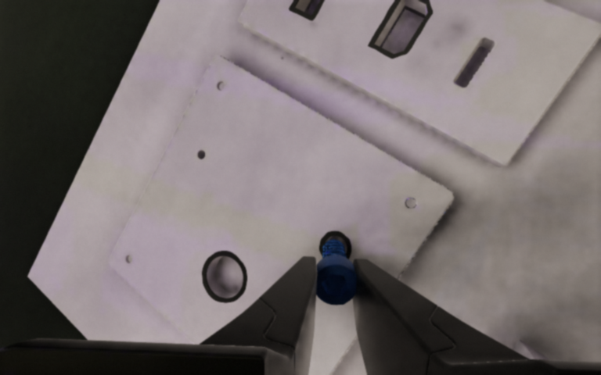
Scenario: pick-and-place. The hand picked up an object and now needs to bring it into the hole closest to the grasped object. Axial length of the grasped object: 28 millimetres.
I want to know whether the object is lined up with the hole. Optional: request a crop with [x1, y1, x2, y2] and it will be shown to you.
[290, 210, 390, 310]
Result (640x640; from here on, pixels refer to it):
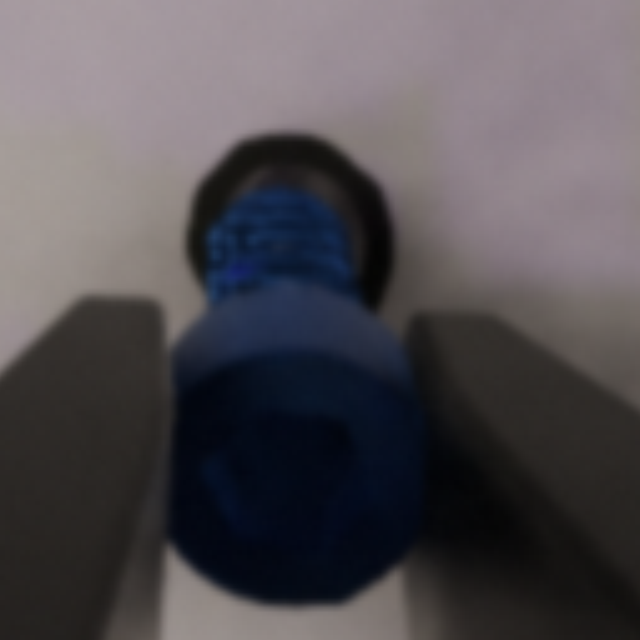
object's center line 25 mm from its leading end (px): (291, 454)
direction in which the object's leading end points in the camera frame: [0.07, -0.20, 0.98]
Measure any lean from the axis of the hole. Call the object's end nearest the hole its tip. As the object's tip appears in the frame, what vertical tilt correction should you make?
Tip tilted down
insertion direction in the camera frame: [0.31, 0.01, 0.95]
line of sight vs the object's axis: 22°
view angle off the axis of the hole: 16°
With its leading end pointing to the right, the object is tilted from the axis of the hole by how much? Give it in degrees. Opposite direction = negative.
-14
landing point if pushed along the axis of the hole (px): (287, 245)
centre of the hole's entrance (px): (288, 242)
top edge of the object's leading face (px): (279, 182)
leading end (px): (279, 251)
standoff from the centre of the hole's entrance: 2.0 mm
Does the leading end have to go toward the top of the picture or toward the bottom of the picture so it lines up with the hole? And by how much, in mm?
up, 0.2 mm
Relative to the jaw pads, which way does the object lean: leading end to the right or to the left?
right
